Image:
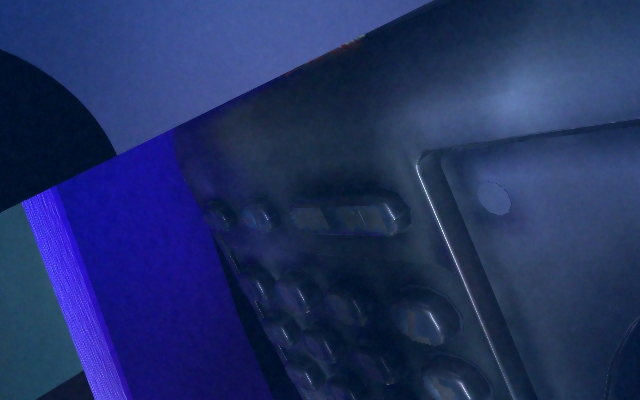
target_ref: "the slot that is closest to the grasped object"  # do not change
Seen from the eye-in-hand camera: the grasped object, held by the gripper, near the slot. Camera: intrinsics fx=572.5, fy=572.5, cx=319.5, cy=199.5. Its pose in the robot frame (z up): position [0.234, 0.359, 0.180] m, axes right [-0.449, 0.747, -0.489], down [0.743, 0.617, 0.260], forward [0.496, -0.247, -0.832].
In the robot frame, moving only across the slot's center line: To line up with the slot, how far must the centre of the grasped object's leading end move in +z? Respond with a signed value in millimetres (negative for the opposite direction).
-6.0
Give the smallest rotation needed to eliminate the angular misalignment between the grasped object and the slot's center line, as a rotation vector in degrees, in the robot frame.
[1, 0, 1]
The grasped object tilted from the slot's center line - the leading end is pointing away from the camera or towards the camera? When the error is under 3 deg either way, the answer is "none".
none
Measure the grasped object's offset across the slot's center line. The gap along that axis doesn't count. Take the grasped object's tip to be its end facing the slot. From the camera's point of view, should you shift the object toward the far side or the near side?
The far side
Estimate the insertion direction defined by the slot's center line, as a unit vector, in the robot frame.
[0.69, -0.59, -0.43]
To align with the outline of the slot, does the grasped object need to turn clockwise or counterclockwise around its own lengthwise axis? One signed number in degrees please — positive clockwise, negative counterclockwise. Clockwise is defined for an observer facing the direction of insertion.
11
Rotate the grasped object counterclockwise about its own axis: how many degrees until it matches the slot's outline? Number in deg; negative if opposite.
-11
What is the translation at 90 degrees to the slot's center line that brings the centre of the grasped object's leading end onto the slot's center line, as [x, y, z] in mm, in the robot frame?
[-5.5, -2.1, -6.0]
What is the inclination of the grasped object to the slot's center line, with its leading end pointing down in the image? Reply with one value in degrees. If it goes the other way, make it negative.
0
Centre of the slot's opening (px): (294,232)
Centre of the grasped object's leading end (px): (314,273)
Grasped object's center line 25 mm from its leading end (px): (411,286)
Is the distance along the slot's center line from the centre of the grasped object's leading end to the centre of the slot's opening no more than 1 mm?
No
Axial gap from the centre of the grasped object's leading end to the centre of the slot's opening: 14.9 mm
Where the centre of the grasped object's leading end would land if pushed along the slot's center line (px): (274,268)
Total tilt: 1 deg
